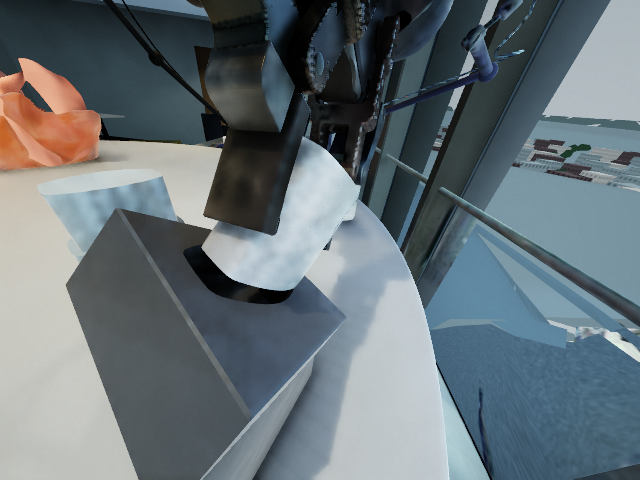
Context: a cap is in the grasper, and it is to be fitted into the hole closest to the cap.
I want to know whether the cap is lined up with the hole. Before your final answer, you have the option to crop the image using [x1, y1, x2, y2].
[120, 130, 370, 380]
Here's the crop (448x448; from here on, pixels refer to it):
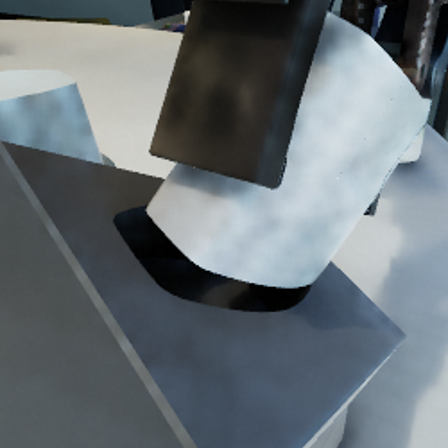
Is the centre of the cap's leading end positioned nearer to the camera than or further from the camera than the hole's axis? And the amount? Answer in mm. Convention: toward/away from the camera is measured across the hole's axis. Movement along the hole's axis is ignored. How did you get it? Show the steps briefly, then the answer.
Leading end at [250, 243], hole at [235, 253]
Gap along the axis ≈ 3.0 mm
Pushed straight in, it lands at [242, 254]
Its miss has a component of 3.4 px further from the camera
Scale that way ≈ 1.96 px/mm
Offset = 3.4 / 1.96 = 1.7 mm
Answer: Further, 1.7 mm
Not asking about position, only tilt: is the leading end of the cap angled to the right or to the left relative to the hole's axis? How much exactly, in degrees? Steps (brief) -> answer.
Leading end at [250, 243]
30 mm back along its center line: [328, 130]
If it were straight, that would be at [334, 135]
The difference has a component of 7.8 px to the left
At about 4.77 px/mm, that's 7.8 / 4.77 = 1.6 mm
Its tail end leans asin(1.6 / 30) = 3° that way, so its leading end points to the right
Answer: Right, 3°
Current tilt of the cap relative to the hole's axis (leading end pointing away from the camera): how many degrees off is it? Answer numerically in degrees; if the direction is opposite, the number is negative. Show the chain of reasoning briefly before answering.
If it were straight, the cap would be seen about 68° from end-on
It's seen about 71° from end-on
Its tail end leans 71 - 68 = 3° further from the camera, so its leading end points nearer to the camera
Answer: -3
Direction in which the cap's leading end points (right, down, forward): [-0.58, 0.81, 0.07]
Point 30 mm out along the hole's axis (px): [320, 143]
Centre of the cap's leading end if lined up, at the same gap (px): [243, 242]
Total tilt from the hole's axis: 4°
